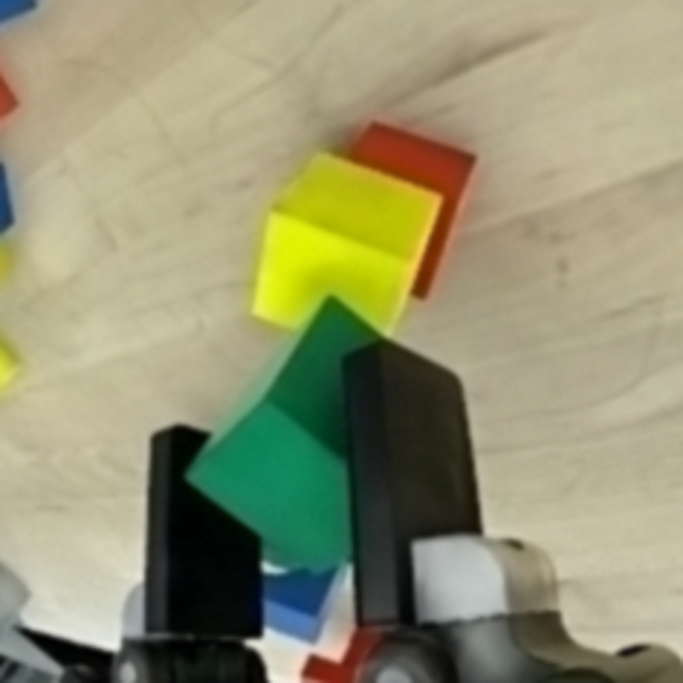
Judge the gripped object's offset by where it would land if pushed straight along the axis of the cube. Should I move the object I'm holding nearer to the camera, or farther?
I should move it nearer.

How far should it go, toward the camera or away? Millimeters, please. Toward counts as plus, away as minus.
+1.7 mm

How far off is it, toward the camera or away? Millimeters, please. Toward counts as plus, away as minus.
-1.7 mm

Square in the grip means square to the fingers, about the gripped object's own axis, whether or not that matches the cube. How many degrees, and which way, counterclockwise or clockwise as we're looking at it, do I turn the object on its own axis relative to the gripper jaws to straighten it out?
17 degrees clockwise

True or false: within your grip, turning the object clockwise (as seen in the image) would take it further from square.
False

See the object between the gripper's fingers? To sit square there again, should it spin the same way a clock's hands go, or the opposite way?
It should spin the same way as a clock's hands, by 17°.

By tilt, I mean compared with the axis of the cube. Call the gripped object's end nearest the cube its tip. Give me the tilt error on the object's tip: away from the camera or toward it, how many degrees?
Away from the camera, 4°

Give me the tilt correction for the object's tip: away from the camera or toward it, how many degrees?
Toward the camera, 4°

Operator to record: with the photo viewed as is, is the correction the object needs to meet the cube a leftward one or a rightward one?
Leftward

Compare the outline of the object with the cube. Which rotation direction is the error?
Clockwise

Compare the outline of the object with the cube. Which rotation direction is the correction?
Counterclockwise

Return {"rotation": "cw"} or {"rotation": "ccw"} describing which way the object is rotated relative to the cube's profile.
{"rotation": "cw"}
